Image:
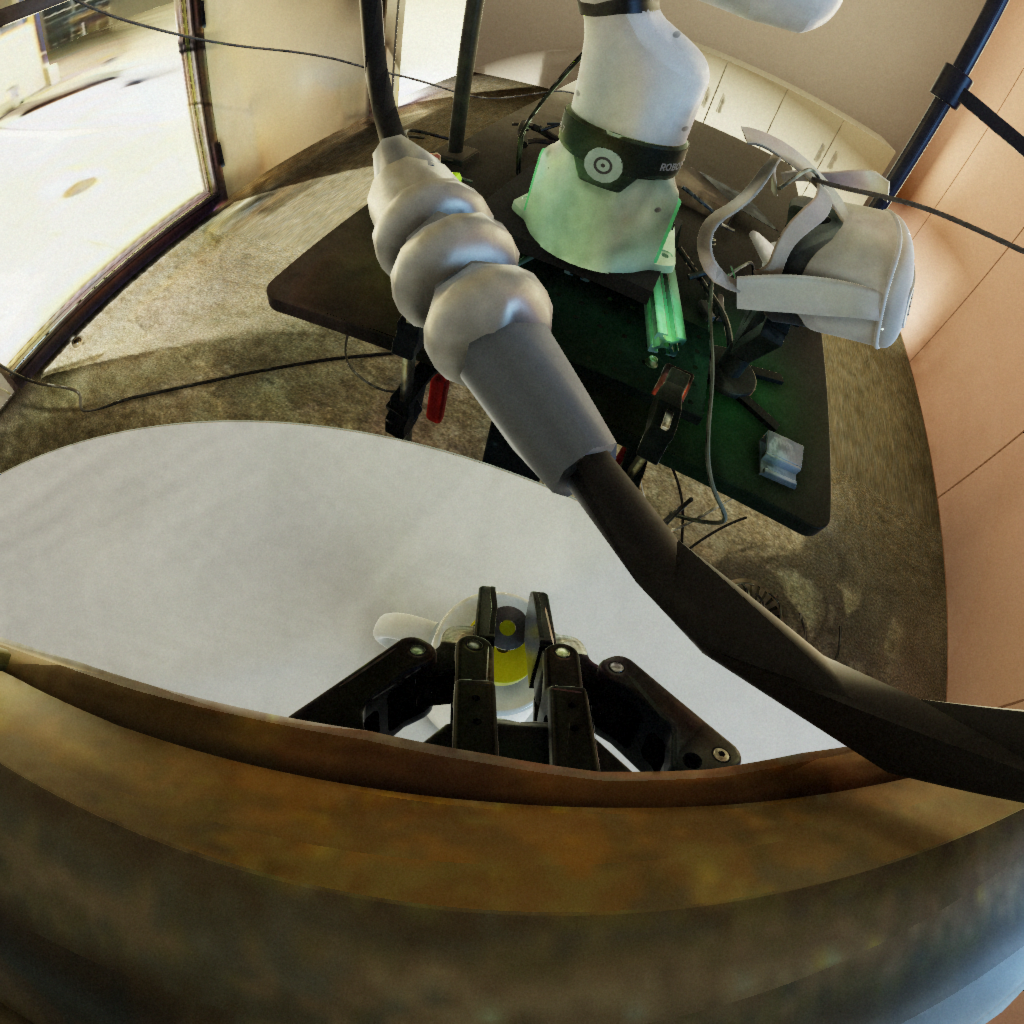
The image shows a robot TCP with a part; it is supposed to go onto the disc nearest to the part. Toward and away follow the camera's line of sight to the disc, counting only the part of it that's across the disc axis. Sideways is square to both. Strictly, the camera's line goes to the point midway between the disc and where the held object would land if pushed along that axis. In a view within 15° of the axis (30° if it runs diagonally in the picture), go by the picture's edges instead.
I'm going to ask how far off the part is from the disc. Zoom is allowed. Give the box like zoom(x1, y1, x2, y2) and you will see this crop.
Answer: zoom(390, 570, 560, 740)
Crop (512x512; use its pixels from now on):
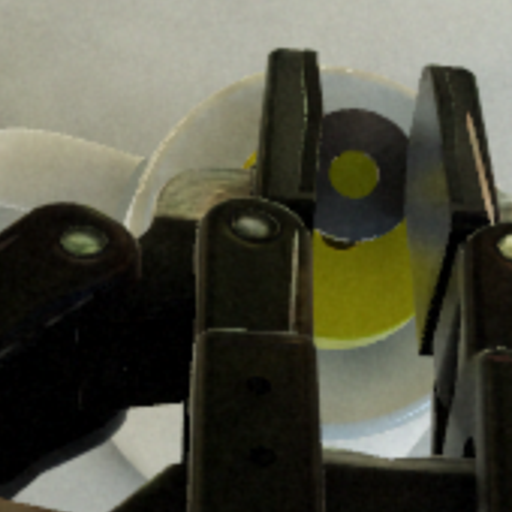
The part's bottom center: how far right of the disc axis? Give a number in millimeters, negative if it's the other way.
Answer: -2.5
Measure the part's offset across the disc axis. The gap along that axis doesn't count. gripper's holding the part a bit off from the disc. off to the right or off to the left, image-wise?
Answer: to the left
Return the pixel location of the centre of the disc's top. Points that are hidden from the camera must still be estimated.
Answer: (341, 225)
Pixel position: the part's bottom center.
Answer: (352, 176)
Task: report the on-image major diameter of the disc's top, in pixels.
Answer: 232 px
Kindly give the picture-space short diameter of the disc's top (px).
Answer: 220 px
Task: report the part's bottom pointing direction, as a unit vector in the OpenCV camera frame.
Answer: [-0.12, 0.40, 0.91]
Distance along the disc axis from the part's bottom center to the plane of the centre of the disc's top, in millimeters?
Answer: 24.1 mm
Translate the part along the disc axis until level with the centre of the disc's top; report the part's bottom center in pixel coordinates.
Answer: (329, 214)
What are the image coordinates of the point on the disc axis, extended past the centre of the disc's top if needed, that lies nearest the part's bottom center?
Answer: (366, 188)
